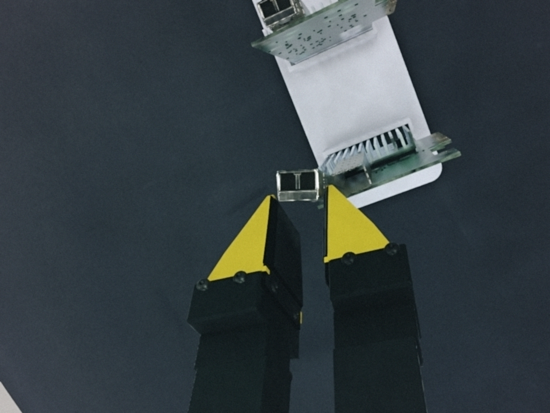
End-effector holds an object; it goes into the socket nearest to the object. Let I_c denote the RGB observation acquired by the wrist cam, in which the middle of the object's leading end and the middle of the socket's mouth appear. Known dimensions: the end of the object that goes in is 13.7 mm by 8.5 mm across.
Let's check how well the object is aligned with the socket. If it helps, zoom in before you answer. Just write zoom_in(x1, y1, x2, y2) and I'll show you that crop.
zoom_in(260, 130, 410, 280)
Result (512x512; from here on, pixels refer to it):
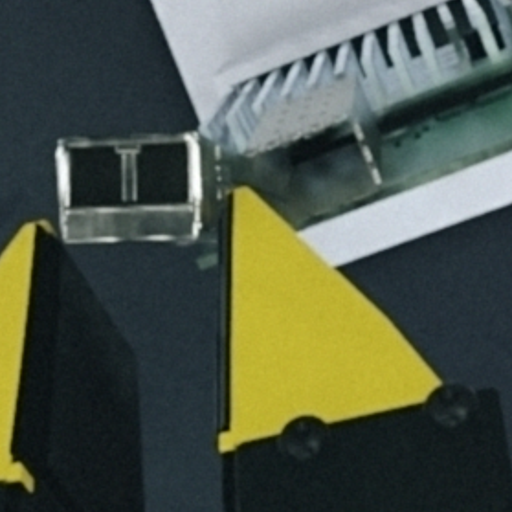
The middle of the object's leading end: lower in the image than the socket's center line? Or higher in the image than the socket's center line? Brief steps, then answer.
Leading end at (235,211), socket at (310,174)
Gap along the axis ≈ 3.7 mm
Pushed straight in, it lands at (238,205)
Its miss has a component of 33.3 px down in the image
Scale that way ≈ 7.86 px/mm
Offset = 33.3 / 7.86 = 4.2 mm
Answer: Lower
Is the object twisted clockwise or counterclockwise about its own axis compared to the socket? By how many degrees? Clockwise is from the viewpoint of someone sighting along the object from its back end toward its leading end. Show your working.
Across its leading end, its midline runs from (235,177) to (236,245)
Matched to the socket, that would run from (224,179) to (247,242)
So it's rolled about 19° clockwise
Answer: 19 degrees clockwise
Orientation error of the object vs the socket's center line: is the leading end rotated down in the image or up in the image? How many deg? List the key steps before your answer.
Leading end at (235,211)
50 mm back along its center line: (143,185)
If it were straight, that would be at (192,307)
The difference has a component of 116.6 px up in the image
At about 10.16 px/mm, that's 116.6 / 10.16 = 11.5 mm
Its back end leans asin(11.5 / 50) = 13° that way, so its leading end points down in the image
Answer: 13 degrees down
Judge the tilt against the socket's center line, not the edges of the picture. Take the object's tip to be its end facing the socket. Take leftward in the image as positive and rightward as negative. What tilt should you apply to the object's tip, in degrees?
6°
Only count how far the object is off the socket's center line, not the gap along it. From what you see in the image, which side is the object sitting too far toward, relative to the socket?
The left
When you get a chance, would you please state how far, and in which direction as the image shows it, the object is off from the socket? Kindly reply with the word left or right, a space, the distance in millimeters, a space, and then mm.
left 8.9 mm
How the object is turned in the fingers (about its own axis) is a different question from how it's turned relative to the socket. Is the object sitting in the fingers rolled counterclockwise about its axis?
No
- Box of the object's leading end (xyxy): [180, 174, 291, 246]
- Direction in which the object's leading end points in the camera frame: [0.28, 0.02, 0.96]
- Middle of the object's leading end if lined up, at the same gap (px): (309,179)
